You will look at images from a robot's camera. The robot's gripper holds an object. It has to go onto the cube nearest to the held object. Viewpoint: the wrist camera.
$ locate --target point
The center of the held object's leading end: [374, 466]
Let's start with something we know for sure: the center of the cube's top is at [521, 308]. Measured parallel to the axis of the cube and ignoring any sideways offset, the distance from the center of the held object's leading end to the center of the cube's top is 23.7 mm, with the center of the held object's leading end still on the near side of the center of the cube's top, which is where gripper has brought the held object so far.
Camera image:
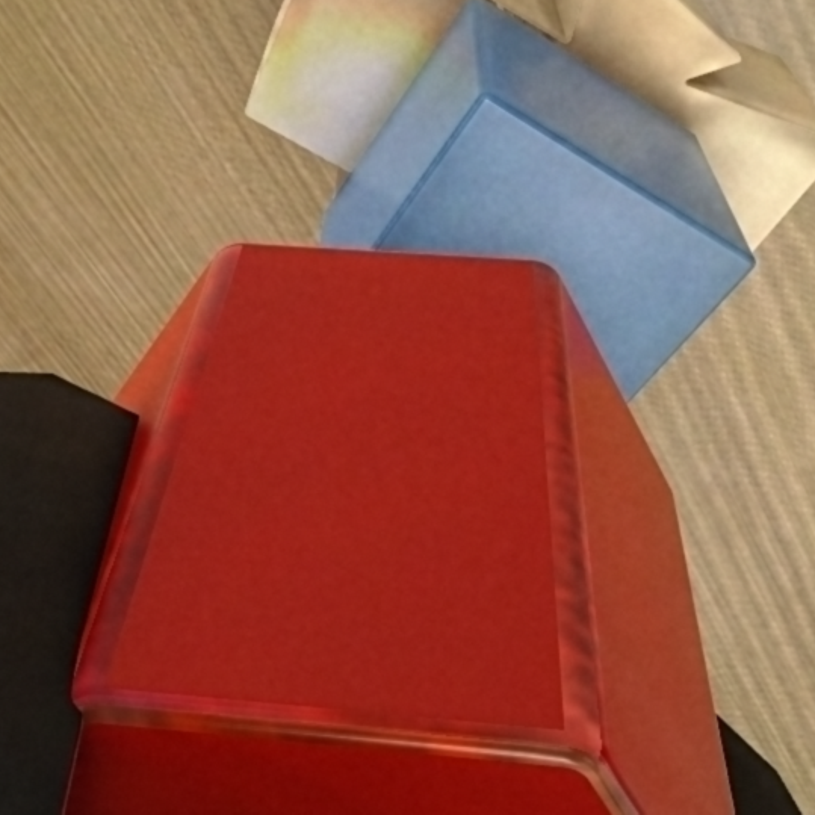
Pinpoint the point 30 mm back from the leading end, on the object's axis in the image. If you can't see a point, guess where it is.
[339, 798]
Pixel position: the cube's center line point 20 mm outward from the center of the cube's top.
[537, 435]
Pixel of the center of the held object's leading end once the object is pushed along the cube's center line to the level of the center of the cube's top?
[384, 313]
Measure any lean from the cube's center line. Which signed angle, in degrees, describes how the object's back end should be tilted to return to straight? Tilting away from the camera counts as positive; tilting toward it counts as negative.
-2.4°
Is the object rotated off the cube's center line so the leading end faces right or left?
Right
